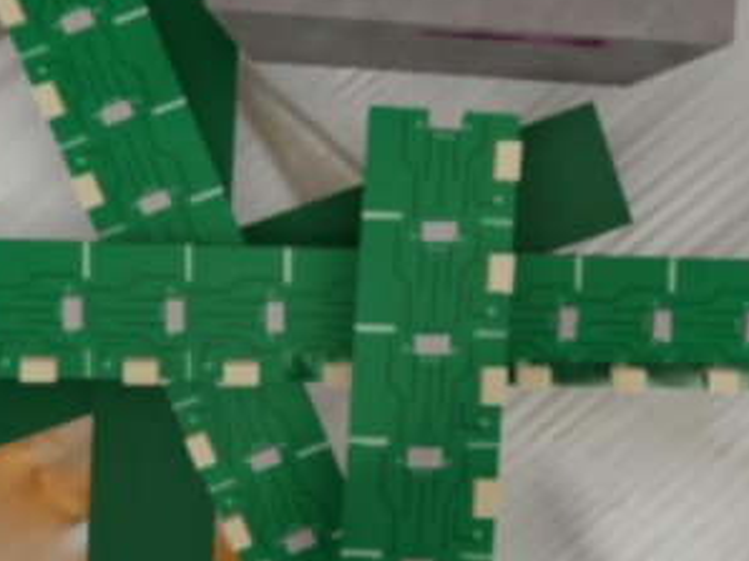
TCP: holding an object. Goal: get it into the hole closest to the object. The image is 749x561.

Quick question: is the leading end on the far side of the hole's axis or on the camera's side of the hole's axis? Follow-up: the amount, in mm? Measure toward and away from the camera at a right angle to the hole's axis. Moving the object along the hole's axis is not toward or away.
15 mm to the far side
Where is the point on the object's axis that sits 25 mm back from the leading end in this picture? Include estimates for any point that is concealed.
[437, 233]
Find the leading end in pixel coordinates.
[445, 108]
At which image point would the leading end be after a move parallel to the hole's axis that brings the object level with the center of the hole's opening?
[448, 50]
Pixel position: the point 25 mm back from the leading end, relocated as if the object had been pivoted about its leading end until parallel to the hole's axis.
[437, 233]
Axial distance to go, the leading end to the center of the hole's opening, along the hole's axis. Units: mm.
12 mm
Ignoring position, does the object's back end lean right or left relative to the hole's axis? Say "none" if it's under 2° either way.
none
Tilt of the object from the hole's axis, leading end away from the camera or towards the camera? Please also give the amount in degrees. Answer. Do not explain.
3.4° away
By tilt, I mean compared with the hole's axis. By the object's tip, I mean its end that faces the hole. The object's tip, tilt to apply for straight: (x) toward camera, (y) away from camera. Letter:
x
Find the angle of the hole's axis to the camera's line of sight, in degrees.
78.2
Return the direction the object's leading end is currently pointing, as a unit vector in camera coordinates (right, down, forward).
[0.06, -1.00, 0.01]
